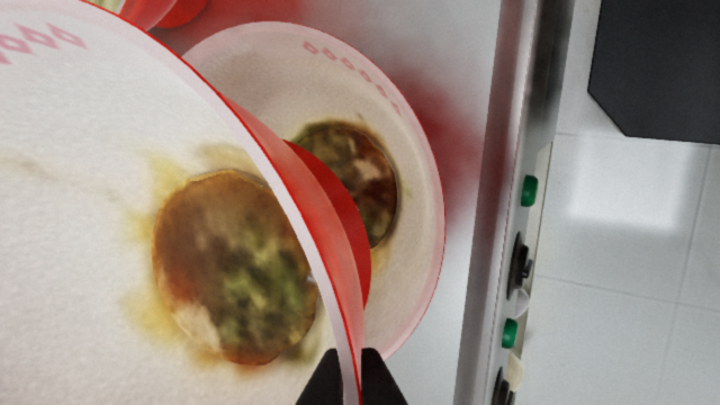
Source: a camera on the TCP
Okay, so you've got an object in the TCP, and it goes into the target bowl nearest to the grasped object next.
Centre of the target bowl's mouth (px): (264, 214)
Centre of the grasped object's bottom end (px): (260, 254)
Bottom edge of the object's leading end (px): (303, 364)
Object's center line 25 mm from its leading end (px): (224, 271)
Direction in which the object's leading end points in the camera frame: [0.39, -0.18, 0.90]
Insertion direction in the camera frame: [0.41, -0.16, 0.90]
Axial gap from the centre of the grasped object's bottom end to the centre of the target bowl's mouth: 23.8 mm
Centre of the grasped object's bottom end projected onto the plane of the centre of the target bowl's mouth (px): (289, 241)
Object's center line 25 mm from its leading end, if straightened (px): (223, 270)
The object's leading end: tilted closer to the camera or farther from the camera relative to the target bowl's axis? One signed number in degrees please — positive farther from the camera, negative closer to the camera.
1
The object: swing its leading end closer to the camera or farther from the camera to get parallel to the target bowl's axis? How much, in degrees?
1 degree closer
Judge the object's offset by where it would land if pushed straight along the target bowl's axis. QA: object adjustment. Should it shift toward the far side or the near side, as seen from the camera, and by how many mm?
Far side, 8.2 mm
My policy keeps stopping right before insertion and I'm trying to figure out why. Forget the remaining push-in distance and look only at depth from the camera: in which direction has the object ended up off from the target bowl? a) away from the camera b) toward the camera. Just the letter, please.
b
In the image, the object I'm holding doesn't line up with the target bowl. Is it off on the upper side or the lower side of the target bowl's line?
lower
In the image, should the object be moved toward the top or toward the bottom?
Top
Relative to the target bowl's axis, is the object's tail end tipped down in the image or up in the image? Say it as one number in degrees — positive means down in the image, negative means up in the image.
1
